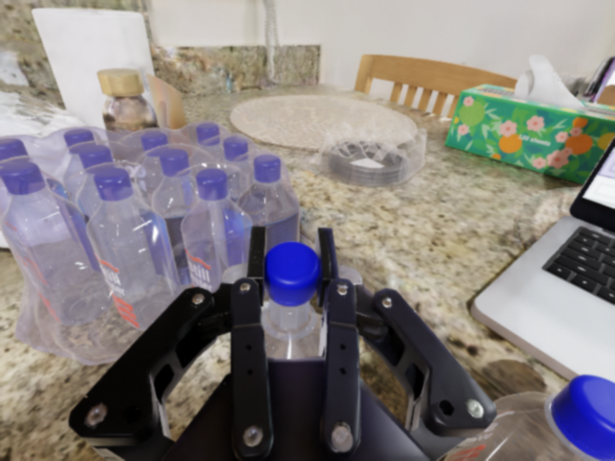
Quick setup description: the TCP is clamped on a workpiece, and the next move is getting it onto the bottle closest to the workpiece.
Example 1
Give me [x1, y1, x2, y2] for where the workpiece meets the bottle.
[230, 250, 340, 360]
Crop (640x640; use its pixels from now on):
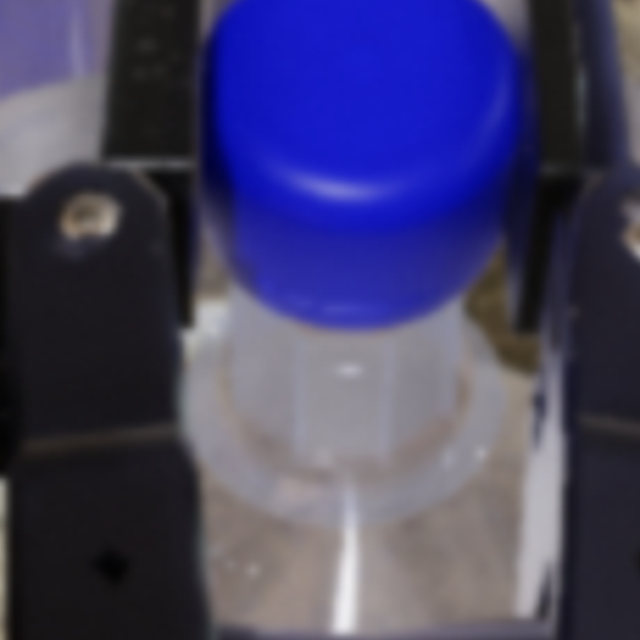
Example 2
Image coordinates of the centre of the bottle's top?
(348, 256)
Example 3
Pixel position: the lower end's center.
(354, 192)
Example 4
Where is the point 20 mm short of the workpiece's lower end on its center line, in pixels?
(361, 68)
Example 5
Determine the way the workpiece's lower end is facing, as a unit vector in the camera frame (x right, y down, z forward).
[-0.07, 0.66, 0.75]
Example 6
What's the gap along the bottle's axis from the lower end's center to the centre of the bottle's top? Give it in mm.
8.2 mm
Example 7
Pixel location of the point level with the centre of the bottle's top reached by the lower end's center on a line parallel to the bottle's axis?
(352, 253)
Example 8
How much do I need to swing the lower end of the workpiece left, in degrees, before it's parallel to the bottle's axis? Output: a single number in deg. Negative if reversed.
0
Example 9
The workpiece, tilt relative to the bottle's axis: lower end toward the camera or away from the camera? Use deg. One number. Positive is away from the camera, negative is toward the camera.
14
